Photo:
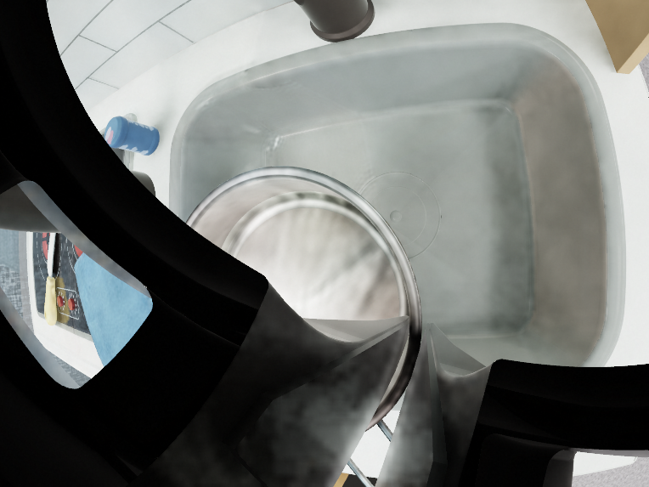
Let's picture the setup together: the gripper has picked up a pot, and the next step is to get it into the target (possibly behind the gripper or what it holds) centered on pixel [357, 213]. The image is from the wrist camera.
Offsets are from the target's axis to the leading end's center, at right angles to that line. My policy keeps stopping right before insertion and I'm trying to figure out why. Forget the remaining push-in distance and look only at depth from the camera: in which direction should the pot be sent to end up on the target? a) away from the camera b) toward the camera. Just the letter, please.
b
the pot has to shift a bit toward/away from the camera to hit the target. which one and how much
toward, 22 mm
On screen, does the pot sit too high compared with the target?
No
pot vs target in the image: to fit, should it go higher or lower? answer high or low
high
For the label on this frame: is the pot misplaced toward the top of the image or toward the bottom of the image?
Bottom
